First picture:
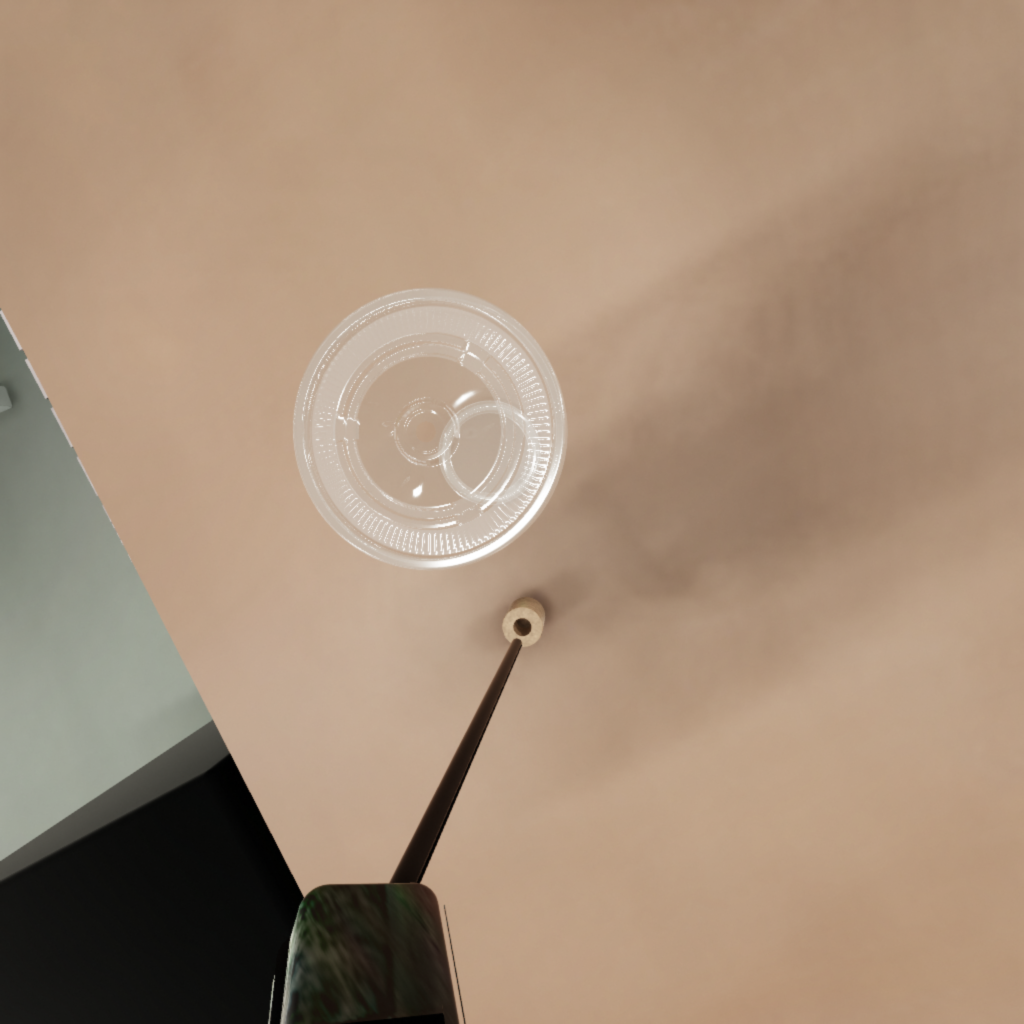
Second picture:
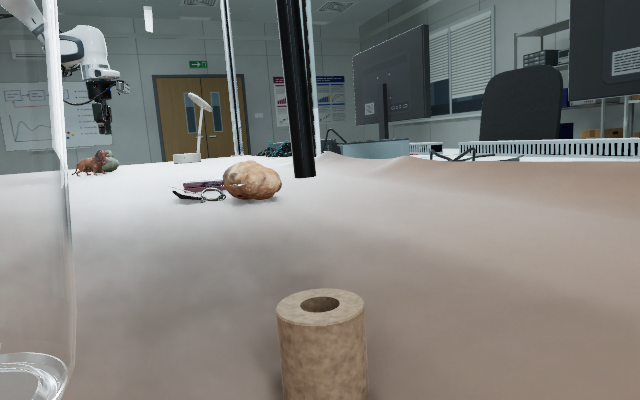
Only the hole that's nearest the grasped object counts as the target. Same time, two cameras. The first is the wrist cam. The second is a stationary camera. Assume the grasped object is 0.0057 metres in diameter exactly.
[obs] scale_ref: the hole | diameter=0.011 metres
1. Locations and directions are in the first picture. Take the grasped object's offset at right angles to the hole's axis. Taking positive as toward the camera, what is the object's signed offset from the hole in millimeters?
+1.7 mm
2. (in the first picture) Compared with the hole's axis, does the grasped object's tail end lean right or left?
Left
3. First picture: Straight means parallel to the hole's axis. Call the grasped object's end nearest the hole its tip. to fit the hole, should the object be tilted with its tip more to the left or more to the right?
left
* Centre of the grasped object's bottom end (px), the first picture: (516, 643)
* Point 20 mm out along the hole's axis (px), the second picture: (314, 233)
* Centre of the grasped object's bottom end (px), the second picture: (305, 176)
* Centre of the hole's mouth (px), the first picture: (522, 627)
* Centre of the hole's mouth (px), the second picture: (319, 304)
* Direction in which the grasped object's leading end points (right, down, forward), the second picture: [0.10, 0.98, 0.17]
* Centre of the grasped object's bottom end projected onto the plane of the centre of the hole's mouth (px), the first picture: (523, 624)
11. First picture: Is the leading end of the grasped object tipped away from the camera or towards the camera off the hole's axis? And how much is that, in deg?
Away, 0.8°
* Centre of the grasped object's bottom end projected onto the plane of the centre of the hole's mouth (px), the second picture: (314, 303)
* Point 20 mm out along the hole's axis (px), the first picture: (518, 637)
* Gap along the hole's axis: 35.5 mm
